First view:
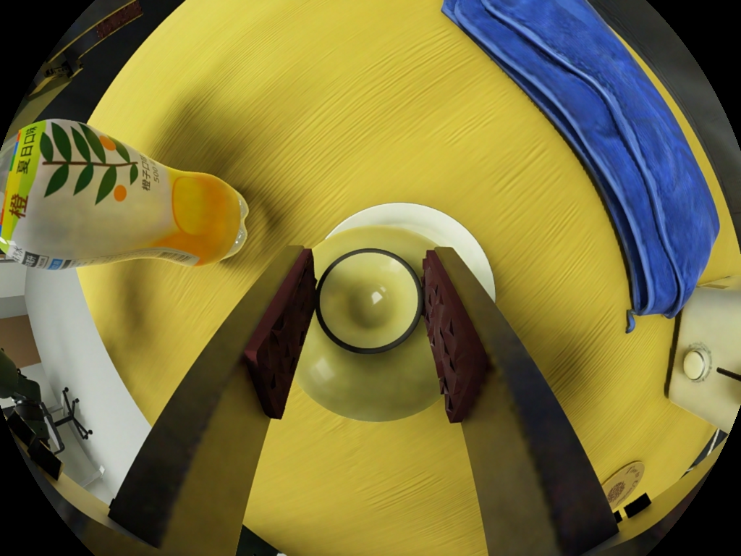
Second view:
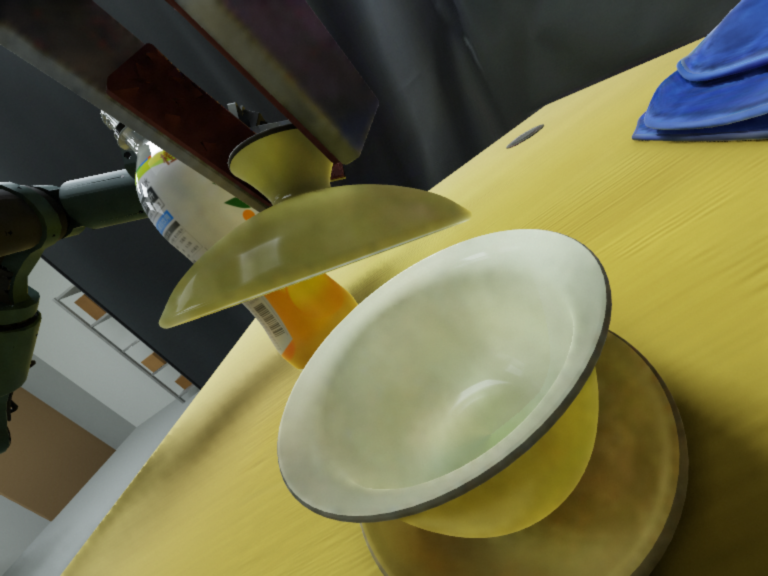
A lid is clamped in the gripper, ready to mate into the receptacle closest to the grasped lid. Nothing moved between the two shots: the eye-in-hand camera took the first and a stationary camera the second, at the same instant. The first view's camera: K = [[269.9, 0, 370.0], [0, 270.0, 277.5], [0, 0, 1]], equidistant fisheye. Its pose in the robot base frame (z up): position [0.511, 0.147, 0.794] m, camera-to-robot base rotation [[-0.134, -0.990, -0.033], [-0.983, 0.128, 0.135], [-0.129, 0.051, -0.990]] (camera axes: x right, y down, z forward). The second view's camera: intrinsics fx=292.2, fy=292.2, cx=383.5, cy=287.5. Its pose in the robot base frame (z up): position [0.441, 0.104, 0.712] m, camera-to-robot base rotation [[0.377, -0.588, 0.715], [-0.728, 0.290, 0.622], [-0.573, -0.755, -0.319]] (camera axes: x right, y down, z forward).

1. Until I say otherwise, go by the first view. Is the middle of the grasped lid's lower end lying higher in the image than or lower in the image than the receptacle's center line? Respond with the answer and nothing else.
Lower

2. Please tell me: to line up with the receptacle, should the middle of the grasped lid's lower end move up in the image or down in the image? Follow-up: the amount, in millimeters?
Up, 2.8 mm

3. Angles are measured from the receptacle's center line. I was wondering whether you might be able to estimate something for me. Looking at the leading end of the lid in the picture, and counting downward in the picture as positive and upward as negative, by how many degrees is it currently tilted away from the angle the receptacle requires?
+21°

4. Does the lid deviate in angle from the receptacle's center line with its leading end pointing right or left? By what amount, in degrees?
Left, 3°

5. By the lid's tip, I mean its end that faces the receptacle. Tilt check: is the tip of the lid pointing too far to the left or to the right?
left
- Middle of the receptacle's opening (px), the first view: (399,301)
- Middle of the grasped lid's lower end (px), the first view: (375,318)
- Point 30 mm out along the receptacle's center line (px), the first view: (397,313)
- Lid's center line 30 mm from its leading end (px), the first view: (368,299)
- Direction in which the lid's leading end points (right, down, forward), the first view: [0.08, 0.31, 0.95]
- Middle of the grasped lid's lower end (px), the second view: (330,270)
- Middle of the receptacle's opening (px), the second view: (410,327)
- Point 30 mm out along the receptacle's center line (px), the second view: (342,239)
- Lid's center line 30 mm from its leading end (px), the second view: (287,157)
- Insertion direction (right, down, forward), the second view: [0.57, 0.75, 0.32]
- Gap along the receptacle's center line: 25.2 mm
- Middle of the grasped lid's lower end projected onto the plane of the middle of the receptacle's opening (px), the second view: (385,337)
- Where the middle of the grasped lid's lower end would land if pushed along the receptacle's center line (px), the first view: (381,307)

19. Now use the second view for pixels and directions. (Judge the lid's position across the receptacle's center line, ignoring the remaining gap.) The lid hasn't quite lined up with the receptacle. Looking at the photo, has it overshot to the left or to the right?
It has overshot to the left.

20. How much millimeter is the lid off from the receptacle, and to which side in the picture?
7.3 mm to the left

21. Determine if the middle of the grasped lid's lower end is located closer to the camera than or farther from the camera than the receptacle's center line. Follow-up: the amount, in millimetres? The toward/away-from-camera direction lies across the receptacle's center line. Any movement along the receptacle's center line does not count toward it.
Farther, 4.7 mm

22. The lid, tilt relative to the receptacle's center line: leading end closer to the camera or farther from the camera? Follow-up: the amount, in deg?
Closer, 11°

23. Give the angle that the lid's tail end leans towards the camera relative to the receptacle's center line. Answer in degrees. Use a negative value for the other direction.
-11
